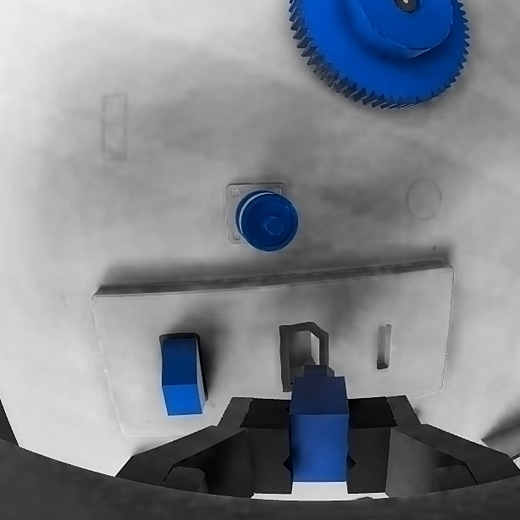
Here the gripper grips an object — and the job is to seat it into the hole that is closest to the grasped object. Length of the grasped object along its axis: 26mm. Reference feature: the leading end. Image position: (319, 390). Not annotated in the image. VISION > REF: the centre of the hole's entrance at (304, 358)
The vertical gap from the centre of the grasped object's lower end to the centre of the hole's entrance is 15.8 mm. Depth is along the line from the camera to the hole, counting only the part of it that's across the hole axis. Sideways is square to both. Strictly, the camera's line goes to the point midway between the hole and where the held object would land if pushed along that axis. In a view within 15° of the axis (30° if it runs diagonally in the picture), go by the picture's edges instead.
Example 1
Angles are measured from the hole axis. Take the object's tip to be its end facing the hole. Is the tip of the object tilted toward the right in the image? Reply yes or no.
yes
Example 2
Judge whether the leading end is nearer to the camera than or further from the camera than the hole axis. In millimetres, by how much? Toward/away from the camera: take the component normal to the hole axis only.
further, 2.3 mm
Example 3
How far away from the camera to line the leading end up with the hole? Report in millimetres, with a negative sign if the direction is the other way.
-2.3
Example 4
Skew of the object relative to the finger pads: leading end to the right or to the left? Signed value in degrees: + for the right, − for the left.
0
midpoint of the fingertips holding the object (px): (319, 421)
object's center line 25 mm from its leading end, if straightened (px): (350, 444)
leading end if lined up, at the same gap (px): (318, 382)
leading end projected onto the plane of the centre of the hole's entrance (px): (305, 364)
